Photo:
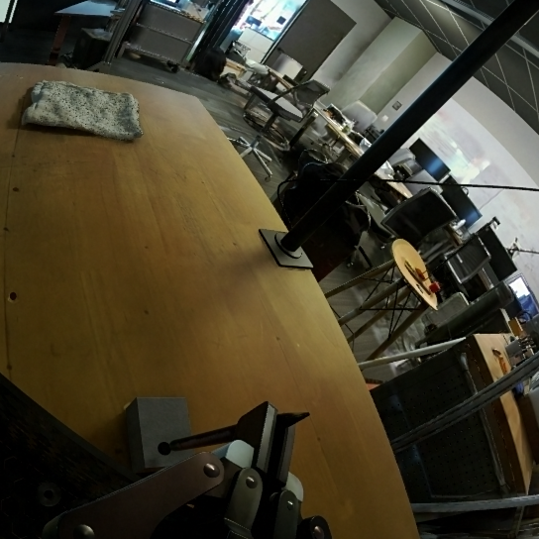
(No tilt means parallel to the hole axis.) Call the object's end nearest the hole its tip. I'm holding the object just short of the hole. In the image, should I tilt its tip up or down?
Down
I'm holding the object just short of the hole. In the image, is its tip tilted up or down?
Up
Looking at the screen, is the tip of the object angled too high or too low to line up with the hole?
Too high
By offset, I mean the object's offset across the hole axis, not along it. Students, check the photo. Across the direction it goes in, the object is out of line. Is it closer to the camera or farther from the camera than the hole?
Farther
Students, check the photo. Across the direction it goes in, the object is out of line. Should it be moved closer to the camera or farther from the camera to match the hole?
Closer
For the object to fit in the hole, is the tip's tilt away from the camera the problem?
Yes
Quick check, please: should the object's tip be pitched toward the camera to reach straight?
Yes
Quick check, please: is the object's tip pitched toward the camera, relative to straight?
No
